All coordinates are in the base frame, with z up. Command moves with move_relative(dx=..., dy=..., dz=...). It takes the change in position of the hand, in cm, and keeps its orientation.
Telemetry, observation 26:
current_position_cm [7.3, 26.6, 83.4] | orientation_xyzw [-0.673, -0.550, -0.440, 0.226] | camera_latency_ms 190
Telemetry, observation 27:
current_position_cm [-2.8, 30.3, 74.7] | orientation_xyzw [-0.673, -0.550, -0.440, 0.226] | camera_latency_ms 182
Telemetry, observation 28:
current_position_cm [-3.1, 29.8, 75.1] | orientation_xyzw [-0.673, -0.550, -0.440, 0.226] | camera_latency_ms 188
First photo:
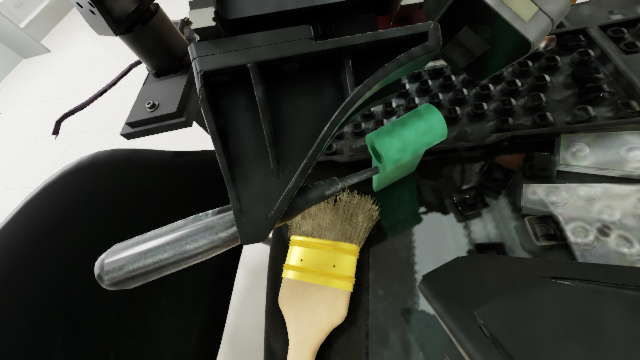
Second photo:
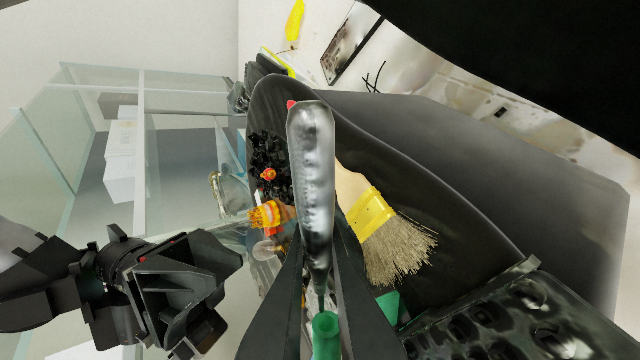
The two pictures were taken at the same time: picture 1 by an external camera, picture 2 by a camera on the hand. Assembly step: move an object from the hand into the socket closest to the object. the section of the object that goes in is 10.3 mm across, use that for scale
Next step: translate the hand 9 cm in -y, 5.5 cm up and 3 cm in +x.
move_relative(dx=3.0, dy=-9.0, dz=5.5)
